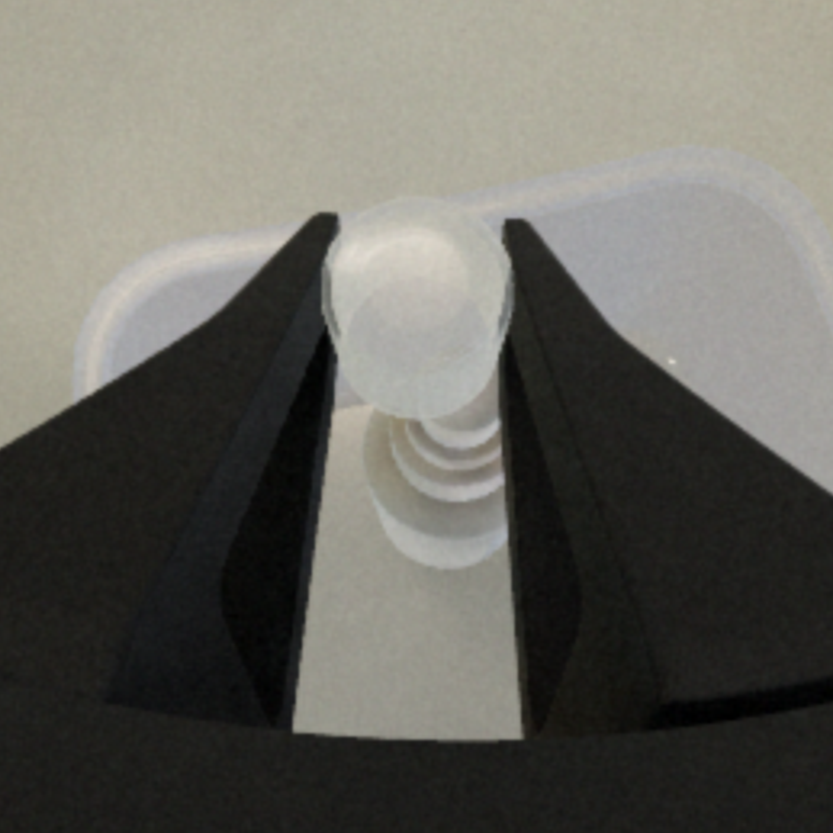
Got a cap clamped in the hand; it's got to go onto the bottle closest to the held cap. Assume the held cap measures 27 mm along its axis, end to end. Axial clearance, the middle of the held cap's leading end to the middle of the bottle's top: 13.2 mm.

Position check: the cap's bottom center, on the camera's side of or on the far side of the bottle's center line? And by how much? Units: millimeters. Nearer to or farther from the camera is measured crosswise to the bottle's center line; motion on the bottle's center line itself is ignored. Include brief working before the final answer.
Bottom at (417, 343), bottle at (463, 386)
Gap along the axis ≈ 13.2 mm
Pushed straight on, it lands at (418, 371)
Its miss has a component of 12.2 px away from the camera
Scale that way ≈ 6.28 px/mm
Offset = 12.2 / 6.28 = 1.9 mm
=> 1.9 mm to the far side

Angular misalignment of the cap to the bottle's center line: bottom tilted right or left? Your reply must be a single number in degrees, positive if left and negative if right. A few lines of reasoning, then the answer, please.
Bottom at (417, 343)
20 mm back along its center line: (417, 299)
If it were straight, that would be at (416, 289)
The difference has a component of 1.8 px right
At about 8.71 px/mm, that's 1.8 / 8.71 = 0.2 mm
Its upper end leans asin(0.2 / 20) = 1° that way, so its bottom points left
=> +1

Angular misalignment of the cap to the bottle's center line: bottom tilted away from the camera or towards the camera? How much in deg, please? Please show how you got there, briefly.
Bottom at (417, 343)
20 mm back along its center line: (417, 299)
If it were straight, that would be at (416, 289)
The difference has a component of 10.0 px towards the camera
At about 7.85 px/mm, that's 10.0 / 7.85 = 1.3 mm
Its upper end leans asin(1.3 / 20) = 4° that way, so its bottom points away from the camera
=> 4 degrees away
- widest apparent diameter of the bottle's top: 94 px
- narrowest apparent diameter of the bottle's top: 85 px
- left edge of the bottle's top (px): (416, 383)
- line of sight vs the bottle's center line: 16 degrees
